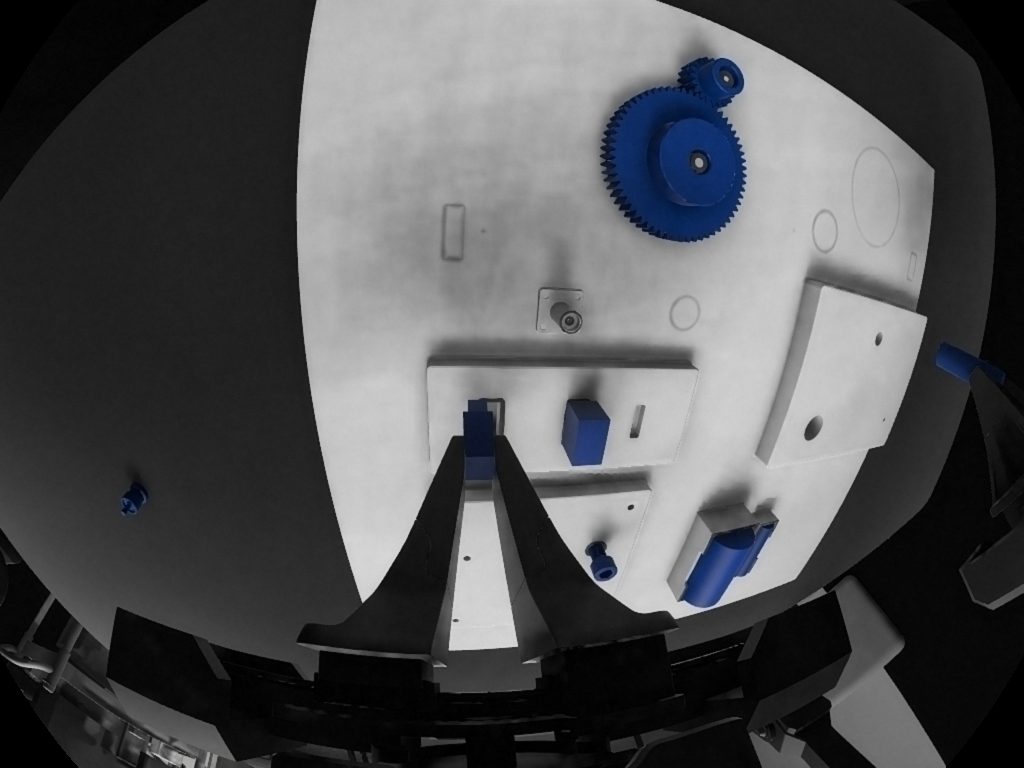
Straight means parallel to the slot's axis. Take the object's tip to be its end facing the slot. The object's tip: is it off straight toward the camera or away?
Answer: Toward, by 4°.
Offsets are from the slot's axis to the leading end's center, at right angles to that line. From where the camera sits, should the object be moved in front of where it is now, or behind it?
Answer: behind
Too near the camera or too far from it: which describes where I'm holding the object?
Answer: Too near the camera.
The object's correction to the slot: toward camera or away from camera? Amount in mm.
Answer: Away from camera, 8.4 mm.
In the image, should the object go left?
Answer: No
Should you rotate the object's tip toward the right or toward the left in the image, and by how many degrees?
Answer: Toward the left, 3°
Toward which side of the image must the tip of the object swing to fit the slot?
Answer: Left
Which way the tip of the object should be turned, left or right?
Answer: It should be turned to the left.
